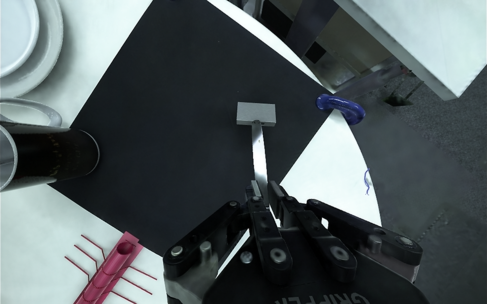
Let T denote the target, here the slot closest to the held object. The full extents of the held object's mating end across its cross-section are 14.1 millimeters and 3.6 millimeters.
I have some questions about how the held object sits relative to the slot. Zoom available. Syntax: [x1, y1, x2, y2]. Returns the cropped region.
[210, 70, 310, 170]
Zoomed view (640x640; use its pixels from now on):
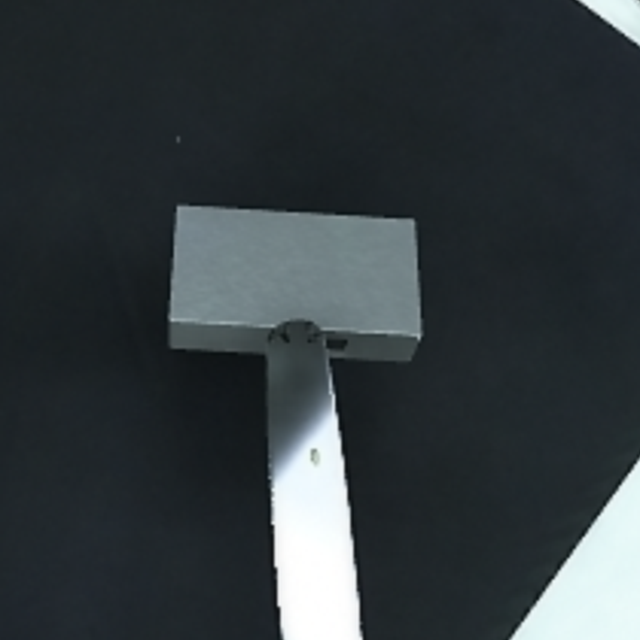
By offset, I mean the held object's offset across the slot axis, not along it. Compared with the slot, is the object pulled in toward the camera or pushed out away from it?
Pulled in
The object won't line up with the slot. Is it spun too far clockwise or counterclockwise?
It's spun 12° too far counterclockwise.
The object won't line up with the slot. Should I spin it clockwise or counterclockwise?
Spin it 12° clockwise.
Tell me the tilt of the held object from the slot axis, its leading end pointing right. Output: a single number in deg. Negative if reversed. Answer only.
-5
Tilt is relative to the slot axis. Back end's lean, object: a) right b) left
a
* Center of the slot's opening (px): [312, 343]
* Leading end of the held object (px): [294, 325]
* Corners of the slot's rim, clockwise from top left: [280, 335], [347, 339], [344, 350], [278, 347]
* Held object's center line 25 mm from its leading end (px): [303, 423]
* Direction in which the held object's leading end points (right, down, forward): [-0.04, -0.90, 0.43]
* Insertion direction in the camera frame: [0.04, -0.91, 0.41]
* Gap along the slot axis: 2.1 mm
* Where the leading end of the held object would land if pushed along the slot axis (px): [294, 316]
